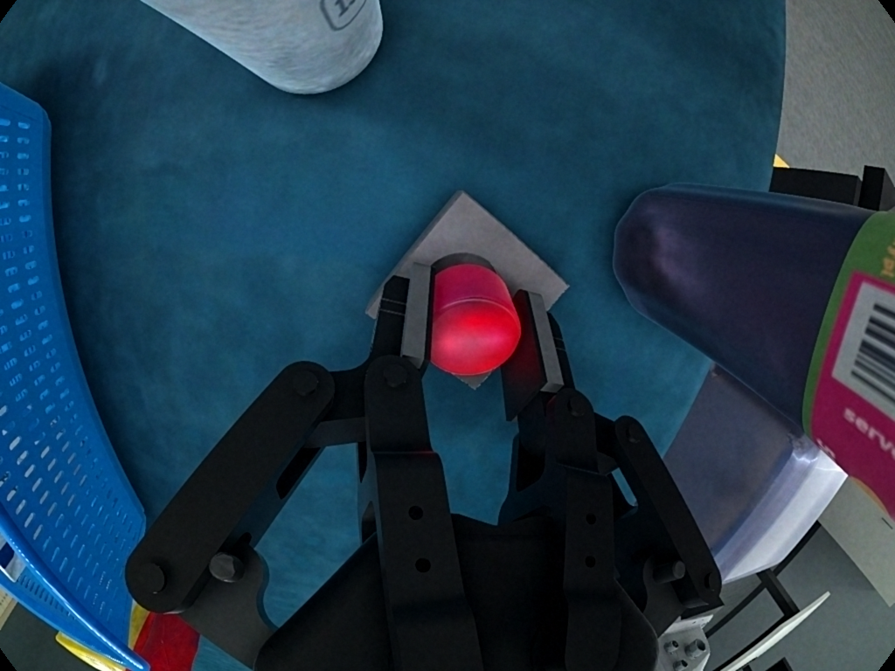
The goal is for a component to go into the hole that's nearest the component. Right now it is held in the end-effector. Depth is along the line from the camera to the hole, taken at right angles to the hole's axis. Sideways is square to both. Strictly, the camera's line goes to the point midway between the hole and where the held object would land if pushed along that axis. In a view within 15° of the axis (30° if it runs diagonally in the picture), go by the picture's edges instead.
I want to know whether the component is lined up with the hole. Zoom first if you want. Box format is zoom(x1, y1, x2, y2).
zoom(380, 200, 540, 360)
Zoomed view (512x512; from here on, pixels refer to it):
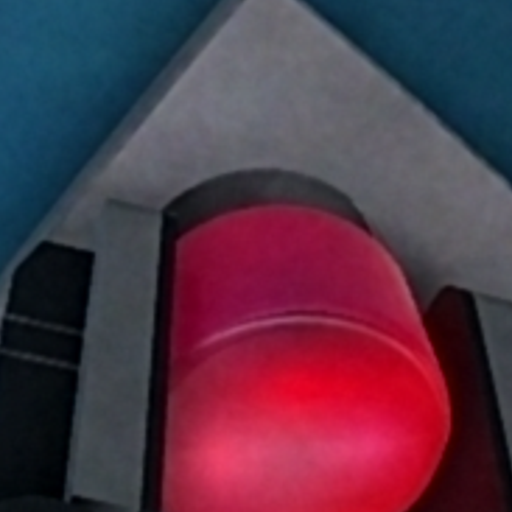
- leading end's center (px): [271, 335]
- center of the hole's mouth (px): [260, 310]
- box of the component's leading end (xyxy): [127, 206, 412, 448]
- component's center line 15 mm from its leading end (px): [288, 421]
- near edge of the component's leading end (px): [214, 219]
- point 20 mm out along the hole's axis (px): [286, 367]
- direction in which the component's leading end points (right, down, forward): [-0.07, -0.61, 0.79]
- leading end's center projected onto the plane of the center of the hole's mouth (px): [259, 309]
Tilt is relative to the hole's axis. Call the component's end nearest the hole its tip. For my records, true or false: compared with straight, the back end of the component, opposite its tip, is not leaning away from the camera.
False
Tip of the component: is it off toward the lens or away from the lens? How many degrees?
Toward the lens, 14.0°
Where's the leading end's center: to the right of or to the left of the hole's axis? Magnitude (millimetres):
left, 0.1 mm
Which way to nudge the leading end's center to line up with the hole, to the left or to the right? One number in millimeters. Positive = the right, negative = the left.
+0.1
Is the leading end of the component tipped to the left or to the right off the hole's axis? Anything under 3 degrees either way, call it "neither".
right
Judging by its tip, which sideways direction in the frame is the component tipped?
Right
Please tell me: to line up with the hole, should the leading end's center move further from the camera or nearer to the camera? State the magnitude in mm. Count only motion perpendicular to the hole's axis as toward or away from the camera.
further, 0.1 mm
